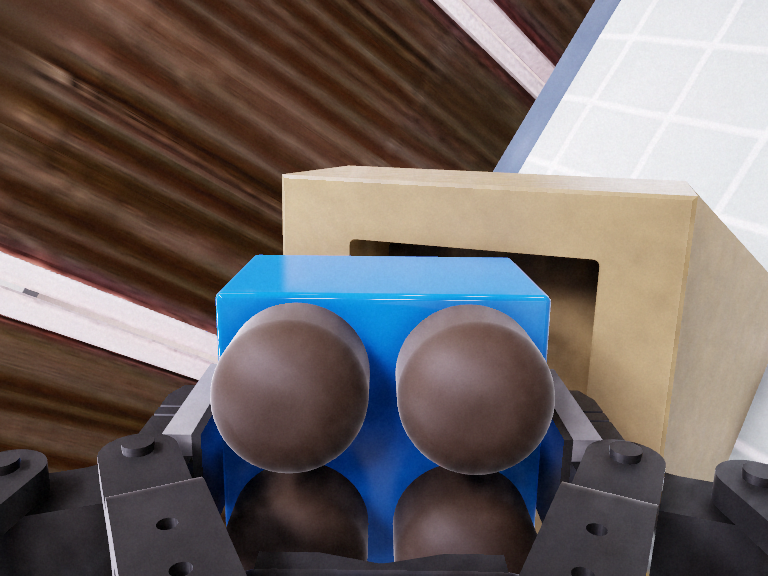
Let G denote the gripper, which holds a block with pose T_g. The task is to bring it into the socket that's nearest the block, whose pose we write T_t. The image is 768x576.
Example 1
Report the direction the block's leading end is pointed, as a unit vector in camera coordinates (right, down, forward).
[-0.01, -0.23, 0.97]
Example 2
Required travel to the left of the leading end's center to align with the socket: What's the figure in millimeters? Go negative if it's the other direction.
-16.6
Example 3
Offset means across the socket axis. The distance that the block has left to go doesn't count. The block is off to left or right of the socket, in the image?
Left
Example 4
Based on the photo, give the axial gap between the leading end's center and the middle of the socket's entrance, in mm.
13.9 mm
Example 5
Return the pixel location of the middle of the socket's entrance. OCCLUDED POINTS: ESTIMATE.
(460, 368)
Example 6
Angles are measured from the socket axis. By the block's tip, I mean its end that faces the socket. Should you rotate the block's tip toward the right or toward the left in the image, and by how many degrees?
Toward the right, 21°
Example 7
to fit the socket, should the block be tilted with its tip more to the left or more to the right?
right
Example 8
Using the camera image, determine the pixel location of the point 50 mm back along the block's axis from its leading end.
(381, 481)
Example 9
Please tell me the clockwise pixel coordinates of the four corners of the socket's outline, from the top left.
(349, 238), (600, 260), (575, 503), (347, 456)
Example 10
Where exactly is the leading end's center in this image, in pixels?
(381, 378)
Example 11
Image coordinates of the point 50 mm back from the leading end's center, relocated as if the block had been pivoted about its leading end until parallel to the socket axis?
(282, 473)
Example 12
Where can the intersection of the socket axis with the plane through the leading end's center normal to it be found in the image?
(446, 387)
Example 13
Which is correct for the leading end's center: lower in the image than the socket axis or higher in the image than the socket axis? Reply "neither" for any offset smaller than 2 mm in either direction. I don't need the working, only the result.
neither
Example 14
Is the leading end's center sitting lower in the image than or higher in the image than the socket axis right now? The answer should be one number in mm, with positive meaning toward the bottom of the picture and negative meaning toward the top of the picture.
-0.2
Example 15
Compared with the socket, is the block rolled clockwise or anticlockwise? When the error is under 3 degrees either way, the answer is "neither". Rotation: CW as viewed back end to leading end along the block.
neither
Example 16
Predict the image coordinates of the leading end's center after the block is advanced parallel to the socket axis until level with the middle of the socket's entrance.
(399, 360)
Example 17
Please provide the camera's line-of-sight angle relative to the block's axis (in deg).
21 degrees
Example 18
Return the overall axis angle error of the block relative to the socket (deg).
21 degrees
